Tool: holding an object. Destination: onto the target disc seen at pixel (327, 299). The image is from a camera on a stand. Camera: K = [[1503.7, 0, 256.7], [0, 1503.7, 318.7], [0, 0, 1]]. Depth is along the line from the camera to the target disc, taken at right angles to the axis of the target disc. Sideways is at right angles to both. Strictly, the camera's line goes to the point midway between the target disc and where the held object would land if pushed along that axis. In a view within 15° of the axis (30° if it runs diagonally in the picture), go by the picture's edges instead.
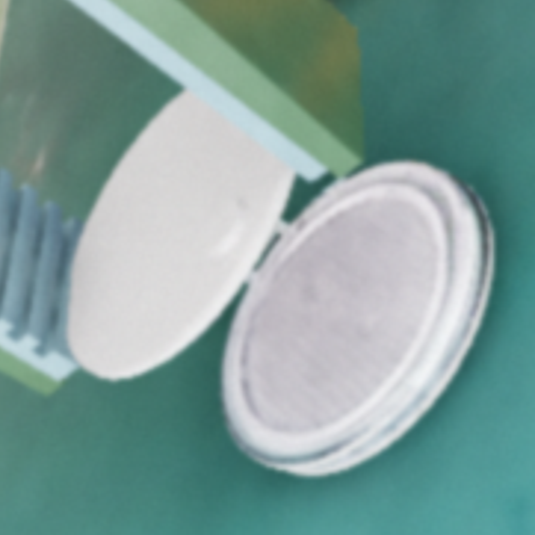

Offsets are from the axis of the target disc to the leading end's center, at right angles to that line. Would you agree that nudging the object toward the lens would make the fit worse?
No
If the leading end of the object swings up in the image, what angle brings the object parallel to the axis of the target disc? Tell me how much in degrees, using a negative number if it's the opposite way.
-1
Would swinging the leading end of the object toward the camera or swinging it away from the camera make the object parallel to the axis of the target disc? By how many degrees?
away, 1°
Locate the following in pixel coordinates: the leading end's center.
[187, 203]
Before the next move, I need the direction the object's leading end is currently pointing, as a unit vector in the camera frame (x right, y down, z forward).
[0.74, 0.44, 0.51]
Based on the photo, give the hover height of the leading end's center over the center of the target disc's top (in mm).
22 mm
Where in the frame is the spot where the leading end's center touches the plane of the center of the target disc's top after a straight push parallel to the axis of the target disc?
[314, 286]
